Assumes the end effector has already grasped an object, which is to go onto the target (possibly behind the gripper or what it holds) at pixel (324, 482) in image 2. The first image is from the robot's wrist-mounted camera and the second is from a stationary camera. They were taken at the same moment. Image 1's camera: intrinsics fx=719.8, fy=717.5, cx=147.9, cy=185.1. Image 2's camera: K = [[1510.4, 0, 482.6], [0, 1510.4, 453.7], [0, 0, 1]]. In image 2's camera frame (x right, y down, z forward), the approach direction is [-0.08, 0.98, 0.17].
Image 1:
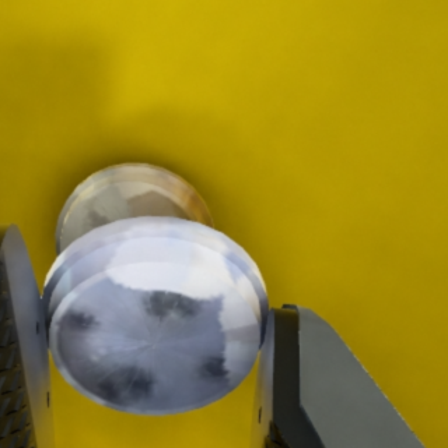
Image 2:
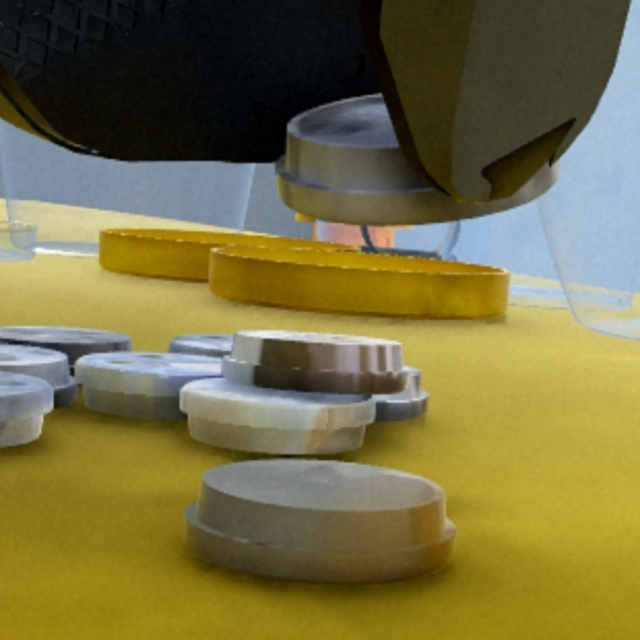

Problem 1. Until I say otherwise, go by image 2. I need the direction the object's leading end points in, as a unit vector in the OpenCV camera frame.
[0.06, 0.90, 0.42]
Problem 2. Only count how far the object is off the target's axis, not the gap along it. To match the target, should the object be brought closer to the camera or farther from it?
Farther
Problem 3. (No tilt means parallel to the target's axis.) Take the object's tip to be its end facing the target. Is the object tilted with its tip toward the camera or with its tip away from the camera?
It's tilted 15° with its tip away from the camera.
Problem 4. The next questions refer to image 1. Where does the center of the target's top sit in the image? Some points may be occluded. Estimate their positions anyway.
(132, 252)
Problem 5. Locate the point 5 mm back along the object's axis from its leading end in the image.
(154, 334)
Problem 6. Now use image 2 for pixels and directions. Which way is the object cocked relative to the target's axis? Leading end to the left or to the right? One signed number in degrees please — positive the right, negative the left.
9
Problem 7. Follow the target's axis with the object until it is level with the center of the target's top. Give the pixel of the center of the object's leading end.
(398, 488)
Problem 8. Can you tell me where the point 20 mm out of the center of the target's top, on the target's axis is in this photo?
(337, 271)
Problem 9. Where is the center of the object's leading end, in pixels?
(419, 186)
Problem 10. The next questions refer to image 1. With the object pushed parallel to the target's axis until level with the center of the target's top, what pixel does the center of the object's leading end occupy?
(167, 225)
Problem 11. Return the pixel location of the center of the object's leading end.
(154, 304)
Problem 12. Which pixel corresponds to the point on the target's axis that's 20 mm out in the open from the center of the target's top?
(116, 307)
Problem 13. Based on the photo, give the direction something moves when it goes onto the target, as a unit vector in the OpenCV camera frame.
[0.08, -0.27, 0.96]
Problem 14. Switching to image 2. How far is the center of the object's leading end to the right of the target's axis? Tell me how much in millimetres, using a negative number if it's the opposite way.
7
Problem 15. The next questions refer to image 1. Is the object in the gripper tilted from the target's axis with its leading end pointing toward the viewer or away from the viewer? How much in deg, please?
toward, 16°
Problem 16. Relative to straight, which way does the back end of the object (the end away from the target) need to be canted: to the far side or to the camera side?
Camera side
